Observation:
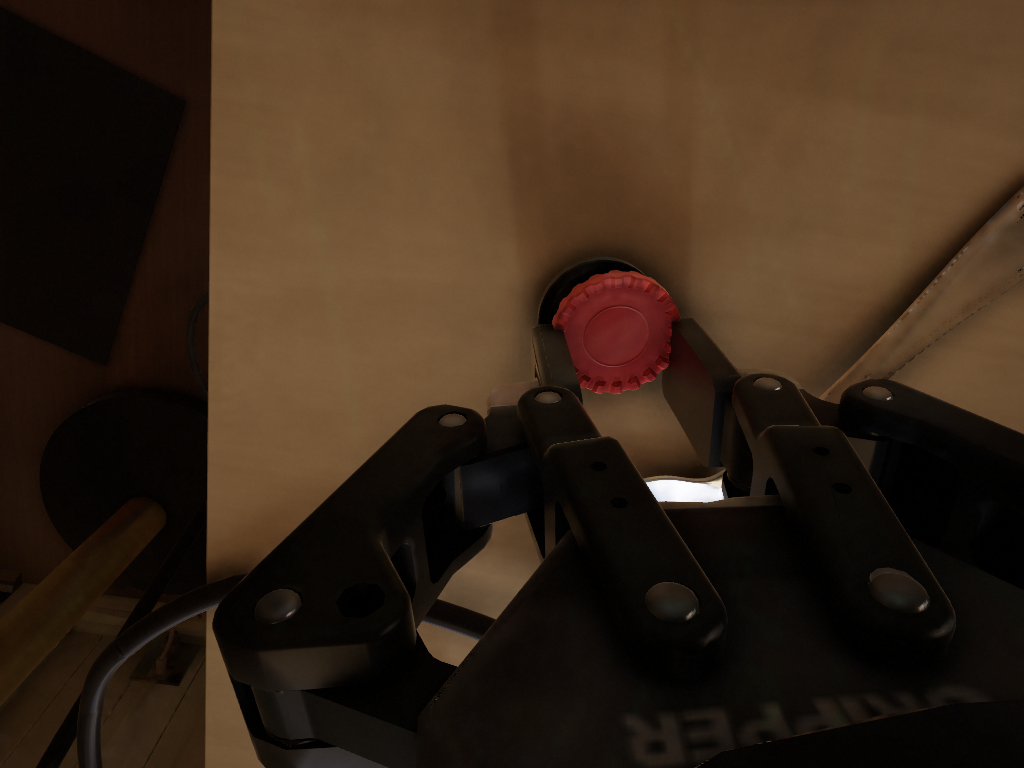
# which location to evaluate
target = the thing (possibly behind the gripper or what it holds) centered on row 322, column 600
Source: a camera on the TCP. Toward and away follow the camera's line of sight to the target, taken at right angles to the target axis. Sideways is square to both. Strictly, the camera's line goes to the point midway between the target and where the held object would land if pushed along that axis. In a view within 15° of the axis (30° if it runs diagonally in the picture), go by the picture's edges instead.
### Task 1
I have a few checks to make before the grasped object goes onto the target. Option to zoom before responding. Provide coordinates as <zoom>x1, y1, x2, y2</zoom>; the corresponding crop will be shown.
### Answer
<zoom>510, 150, 810, 450</zoom>
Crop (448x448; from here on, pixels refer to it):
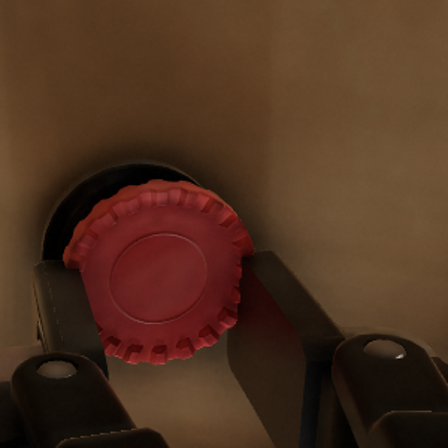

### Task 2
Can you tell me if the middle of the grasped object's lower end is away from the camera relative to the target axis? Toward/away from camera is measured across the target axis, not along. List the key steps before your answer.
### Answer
Leading end at [154, 268], target at [135, 257]
Gap along the axis ≈ 3.3 mm
Pushed straight on, it lands at [151, 262]
Its miss has a component of 11.4 px away from the camera
Scale that way ≈ 5.56 px/mm
Offset = 11.4 / 5.56 = 2.1 mm
Answer: Yes

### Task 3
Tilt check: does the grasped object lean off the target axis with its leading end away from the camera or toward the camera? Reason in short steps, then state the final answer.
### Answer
Leading end at [154, 268]
10 mm back along its center line: [167, 294]
If it were straight, that would be at [163, 286]
The difference has a component of 9.3 px away from the camera
At about 5.89 px/mm, that's 9.3 / 5.89 = 1.6 mm
Its tail end leans asin(1.6 / 10) = 9° that way, so its leading end points toward the camera
Answer: Toward

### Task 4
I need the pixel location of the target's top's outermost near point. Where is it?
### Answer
[96, 173]

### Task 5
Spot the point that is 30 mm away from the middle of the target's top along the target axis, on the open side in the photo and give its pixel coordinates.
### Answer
[161, 317]

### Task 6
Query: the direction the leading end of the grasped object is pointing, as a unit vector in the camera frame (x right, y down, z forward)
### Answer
[-0.08, -0.49, 0.87]
